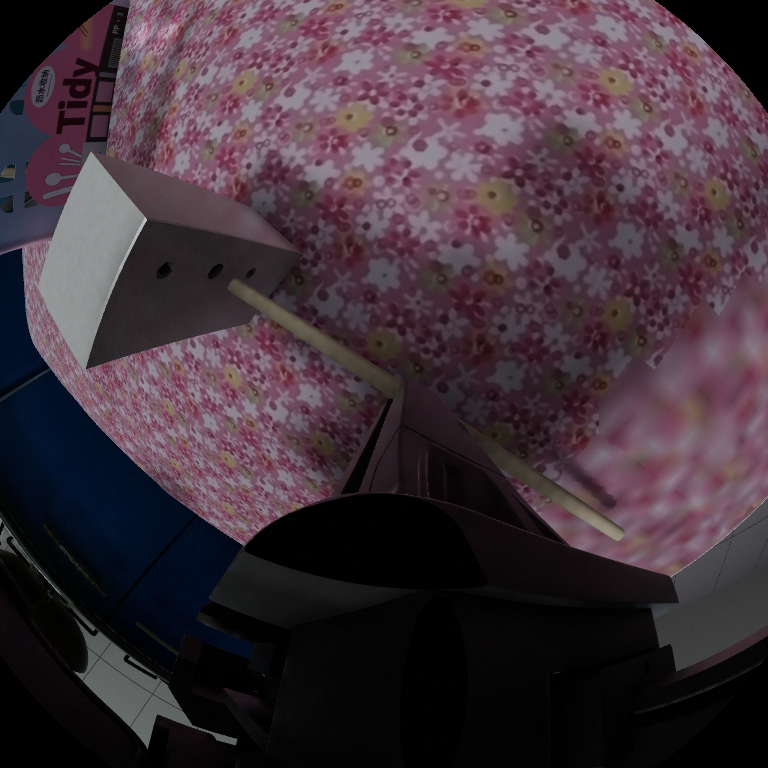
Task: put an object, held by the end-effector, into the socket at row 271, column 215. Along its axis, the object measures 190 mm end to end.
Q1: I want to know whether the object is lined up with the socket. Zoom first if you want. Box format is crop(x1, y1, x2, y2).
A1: crop(180, 220, 320, 360)
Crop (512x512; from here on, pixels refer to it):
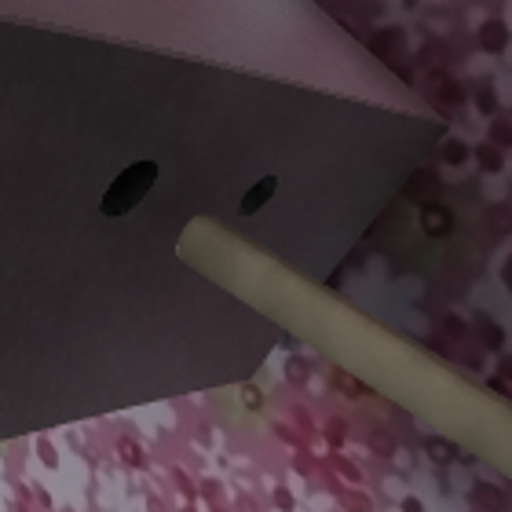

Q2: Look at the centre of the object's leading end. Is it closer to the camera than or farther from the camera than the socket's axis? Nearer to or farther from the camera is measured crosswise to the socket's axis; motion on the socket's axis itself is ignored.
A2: farther

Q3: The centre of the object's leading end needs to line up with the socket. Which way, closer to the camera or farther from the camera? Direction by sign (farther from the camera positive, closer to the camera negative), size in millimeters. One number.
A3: -7.4

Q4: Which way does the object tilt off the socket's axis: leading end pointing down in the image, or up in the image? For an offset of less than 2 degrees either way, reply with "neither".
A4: down

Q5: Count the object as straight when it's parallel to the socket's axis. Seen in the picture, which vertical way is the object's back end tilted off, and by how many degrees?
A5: Up, 11°
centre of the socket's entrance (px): (129, 188)
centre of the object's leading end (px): (191, 233)
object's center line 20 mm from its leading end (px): (386, 359)
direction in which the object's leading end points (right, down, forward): [-0.83, -0.54, -0.16]
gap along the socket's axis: 3.2 mm
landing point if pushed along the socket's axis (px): (167, 209)
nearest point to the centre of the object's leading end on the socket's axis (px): (154, 214)
